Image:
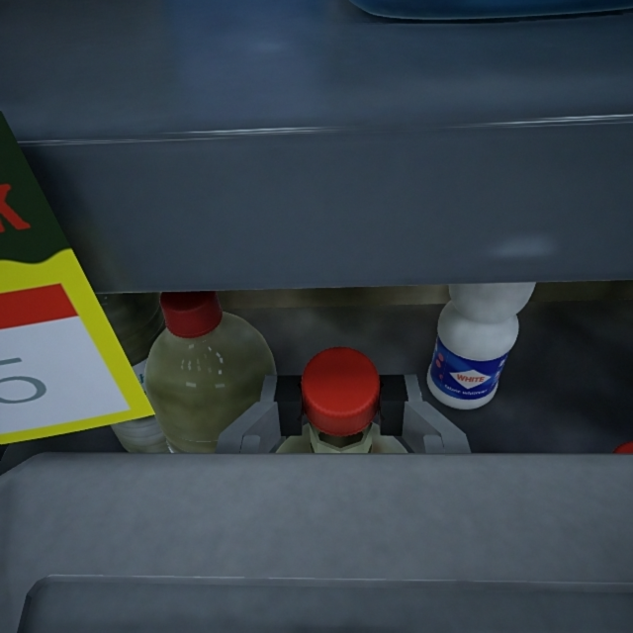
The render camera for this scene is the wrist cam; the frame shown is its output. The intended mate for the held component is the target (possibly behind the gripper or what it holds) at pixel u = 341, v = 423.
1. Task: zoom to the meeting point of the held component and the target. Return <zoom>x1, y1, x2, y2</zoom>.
<zoom>280, 320, 420, 460</zoom>
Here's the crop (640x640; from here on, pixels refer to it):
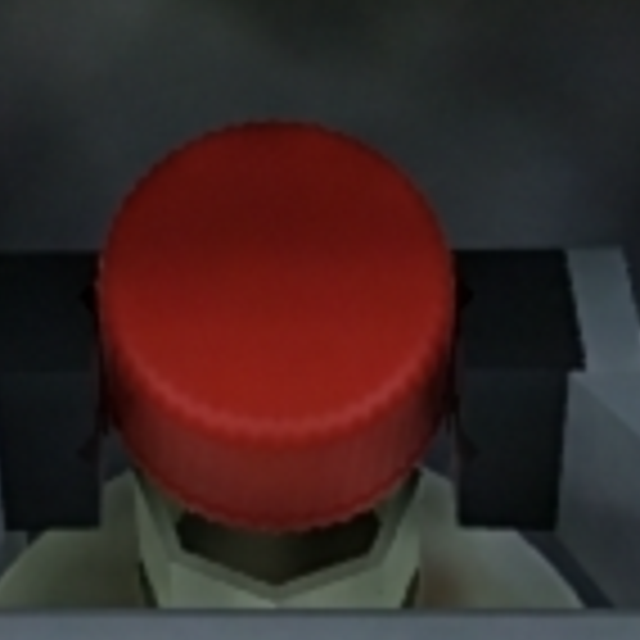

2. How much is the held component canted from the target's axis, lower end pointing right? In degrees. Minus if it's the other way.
-0.2

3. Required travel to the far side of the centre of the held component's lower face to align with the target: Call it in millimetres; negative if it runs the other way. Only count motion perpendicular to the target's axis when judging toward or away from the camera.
-6.7

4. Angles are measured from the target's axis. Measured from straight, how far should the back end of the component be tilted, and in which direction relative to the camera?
13.1°, away from the camera
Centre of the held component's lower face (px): (276, 362)
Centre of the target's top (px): (278, 471)
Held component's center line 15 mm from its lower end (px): (275, 290)
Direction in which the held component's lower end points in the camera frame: [0.05, 0.54, 0.84]
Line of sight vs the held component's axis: 22.6°
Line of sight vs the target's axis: 32.9°
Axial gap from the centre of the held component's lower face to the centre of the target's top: 6.8 mm
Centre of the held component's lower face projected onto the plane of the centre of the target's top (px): (276, 406)
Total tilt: 13.1°
